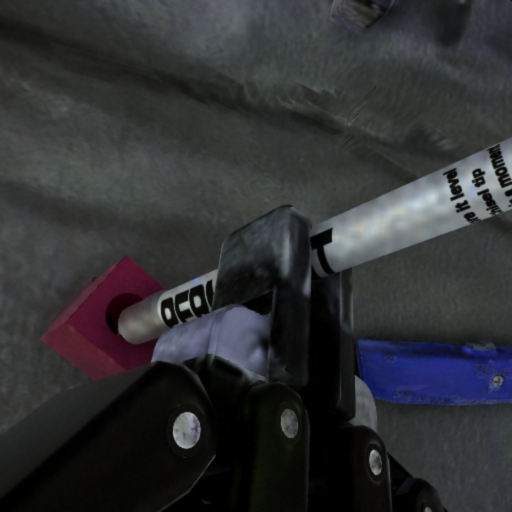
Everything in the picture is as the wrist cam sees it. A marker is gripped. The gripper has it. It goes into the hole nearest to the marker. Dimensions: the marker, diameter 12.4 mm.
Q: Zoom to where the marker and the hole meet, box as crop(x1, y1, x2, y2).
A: crop(60, 220, 230, 390)
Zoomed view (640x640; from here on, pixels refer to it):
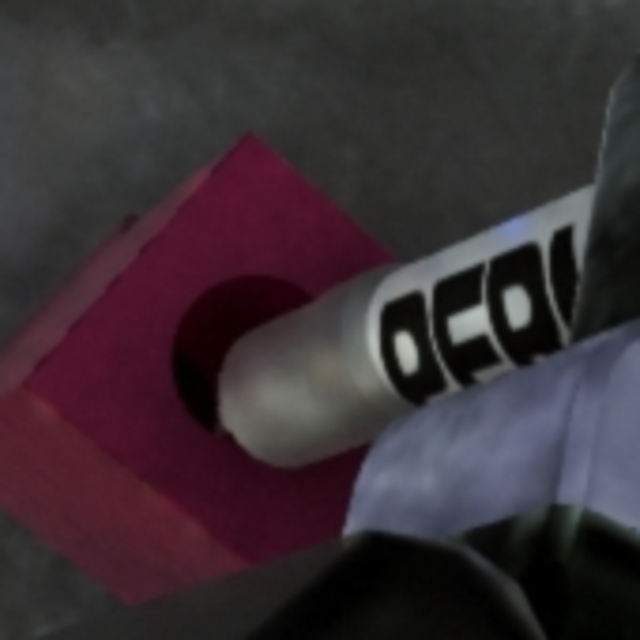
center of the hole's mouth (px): (258, 359)
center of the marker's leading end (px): (229, 417)
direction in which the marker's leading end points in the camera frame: [-0.73, 0.32, 0.60]
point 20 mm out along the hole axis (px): (345, 318)
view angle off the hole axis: 20°

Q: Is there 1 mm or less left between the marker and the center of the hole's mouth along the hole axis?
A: yes
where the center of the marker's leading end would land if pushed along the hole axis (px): (229, 417)

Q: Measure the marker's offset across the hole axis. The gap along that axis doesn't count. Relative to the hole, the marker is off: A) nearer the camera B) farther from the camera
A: A

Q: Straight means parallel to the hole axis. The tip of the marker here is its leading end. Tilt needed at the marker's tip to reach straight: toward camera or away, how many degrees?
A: Away, 16°

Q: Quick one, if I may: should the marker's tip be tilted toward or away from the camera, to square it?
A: Away

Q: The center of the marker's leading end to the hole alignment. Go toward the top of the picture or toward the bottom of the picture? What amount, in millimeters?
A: 3.3 mm up

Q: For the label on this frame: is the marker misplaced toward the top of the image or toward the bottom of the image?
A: Bottom
